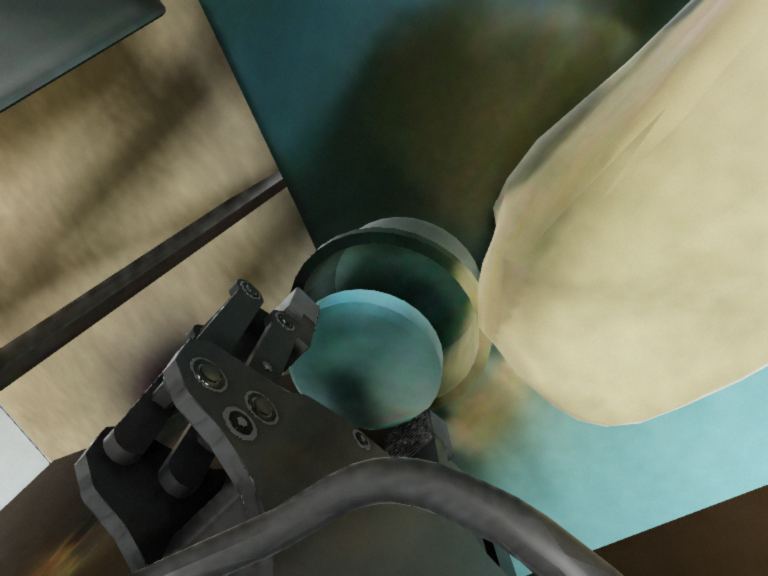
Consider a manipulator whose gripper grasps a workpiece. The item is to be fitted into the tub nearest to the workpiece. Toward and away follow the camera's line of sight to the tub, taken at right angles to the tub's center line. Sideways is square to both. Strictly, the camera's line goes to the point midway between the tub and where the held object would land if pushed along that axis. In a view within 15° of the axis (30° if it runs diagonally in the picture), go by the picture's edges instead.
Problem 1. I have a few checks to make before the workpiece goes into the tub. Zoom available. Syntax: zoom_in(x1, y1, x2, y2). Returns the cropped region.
zoom_in(200, 130, 540, 470)
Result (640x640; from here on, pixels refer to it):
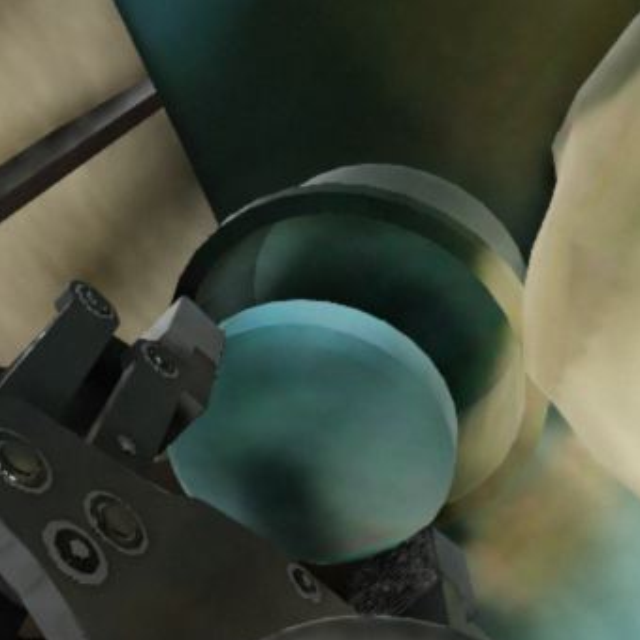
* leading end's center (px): [317, 416]
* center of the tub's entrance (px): [349, 374]
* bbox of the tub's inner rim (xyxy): [187, 214, 525, 514]
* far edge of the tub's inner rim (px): [288, 493]
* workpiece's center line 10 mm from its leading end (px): [305, 455]
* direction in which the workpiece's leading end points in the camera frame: [0.16, -0.48, 0.86]
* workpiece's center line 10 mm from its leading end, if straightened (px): [298, 453]
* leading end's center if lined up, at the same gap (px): [304, 464]
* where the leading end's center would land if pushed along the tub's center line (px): [362, 330]
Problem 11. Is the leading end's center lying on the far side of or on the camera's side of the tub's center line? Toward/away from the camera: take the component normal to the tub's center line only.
camera's side
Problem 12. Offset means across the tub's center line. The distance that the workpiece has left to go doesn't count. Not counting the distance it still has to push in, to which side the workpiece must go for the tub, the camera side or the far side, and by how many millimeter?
To the far side, 9.8 mm.
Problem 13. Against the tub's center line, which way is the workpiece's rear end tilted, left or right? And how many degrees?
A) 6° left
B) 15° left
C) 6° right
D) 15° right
C
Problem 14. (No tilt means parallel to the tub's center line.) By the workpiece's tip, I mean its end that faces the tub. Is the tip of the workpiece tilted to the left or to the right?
The tip is tilted to the left.
